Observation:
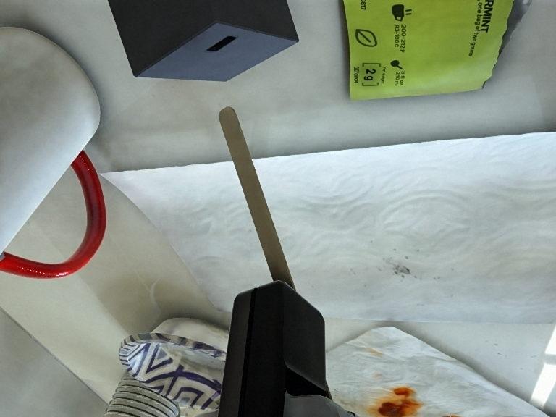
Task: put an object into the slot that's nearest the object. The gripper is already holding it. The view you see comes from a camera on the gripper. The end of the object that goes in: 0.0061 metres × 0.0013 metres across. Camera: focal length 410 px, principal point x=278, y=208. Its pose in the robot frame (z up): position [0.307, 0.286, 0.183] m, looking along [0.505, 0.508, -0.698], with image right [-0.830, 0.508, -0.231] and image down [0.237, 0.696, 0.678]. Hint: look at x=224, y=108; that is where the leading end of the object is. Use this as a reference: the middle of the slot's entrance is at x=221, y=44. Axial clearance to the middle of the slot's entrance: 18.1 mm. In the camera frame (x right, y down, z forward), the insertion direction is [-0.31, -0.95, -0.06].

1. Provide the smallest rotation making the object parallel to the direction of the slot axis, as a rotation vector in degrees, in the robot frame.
[-9, 3, -5]
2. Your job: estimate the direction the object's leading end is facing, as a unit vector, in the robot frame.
[0.10, -0.75, -0.65]
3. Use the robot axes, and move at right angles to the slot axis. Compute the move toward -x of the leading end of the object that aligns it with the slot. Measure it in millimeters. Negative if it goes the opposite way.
3.2
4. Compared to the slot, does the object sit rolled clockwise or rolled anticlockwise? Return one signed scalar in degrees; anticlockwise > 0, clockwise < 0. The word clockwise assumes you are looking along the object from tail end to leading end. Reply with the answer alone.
-3
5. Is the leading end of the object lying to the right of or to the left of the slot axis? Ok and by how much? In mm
4.9 mm left
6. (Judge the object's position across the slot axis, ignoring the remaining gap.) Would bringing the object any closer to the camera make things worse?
Yes
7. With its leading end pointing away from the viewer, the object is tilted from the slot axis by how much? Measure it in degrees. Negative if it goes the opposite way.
11
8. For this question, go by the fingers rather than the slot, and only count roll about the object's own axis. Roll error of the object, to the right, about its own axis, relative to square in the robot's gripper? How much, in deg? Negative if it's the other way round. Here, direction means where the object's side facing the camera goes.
-5
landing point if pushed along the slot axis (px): x=204, y=47
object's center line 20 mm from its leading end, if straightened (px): x=246, y=175
